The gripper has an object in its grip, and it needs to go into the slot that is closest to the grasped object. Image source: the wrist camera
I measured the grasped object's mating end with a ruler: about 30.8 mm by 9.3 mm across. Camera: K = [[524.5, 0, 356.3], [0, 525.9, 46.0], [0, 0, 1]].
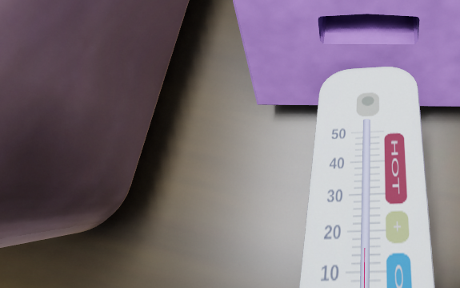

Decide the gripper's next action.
Roll the object 5° clockwise, as seen from its rear end. Then slide it straight in.
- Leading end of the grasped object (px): (369, 75)
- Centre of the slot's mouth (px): (368, 29)
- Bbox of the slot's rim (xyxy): [318, 13, 419, 44]
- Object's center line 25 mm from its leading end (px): (368, 137)
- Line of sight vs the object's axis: 46°
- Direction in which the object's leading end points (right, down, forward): [0.02, -0.68, 0.73]
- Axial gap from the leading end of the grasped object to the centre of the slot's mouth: 22.5 mm
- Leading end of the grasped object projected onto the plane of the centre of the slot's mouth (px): (370, 30)
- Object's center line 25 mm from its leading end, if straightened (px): (367, 137)
